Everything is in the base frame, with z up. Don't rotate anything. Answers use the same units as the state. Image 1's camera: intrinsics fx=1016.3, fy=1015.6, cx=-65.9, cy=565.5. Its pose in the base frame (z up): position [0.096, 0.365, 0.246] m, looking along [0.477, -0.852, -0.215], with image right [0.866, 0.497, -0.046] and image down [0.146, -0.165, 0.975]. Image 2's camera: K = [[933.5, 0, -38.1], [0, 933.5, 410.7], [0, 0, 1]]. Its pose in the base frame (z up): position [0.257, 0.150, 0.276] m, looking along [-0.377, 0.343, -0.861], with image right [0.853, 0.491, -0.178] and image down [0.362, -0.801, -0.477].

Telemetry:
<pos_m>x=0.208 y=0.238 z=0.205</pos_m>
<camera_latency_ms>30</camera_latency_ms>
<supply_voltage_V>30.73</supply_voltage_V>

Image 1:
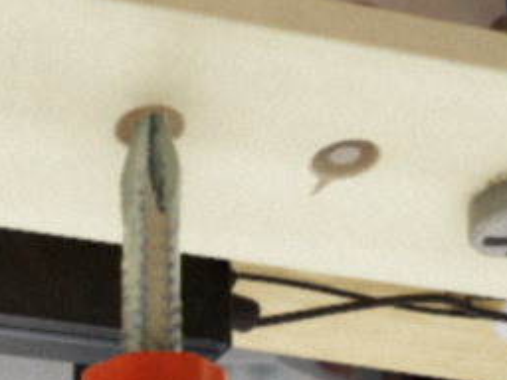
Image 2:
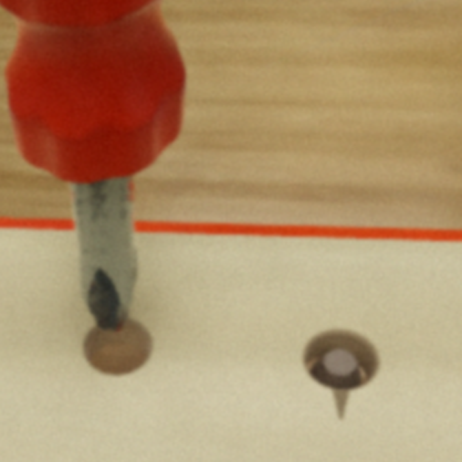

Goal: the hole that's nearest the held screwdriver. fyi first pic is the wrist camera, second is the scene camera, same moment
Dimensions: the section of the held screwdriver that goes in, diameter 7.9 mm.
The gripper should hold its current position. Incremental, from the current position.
x=0.000 y=0.000 z=0.000
